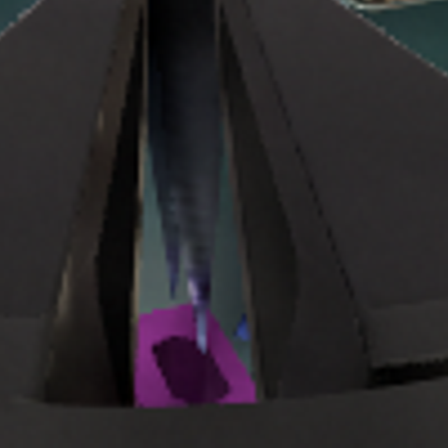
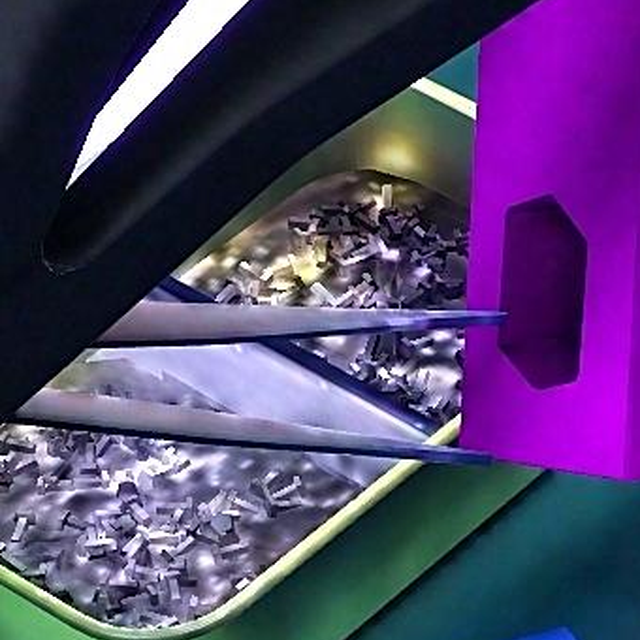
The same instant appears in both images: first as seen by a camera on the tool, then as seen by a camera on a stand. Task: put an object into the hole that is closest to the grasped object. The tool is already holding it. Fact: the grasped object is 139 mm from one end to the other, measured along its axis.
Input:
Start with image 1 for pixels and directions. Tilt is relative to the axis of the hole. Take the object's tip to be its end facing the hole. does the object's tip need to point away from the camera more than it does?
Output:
no
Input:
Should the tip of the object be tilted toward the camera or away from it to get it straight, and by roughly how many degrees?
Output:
Toward the camera, 8°
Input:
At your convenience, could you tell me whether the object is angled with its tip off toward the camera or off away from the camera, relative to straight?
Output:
Away
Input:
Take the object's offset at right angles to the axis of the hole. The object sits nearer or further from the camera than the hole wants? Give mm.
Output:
Further, 9.9 mm.
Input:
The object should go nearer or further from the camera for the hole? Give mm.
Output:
Nearer, 9.9 mm.
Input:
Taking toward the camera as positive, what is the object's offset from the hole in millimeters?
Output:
-9.9 mm
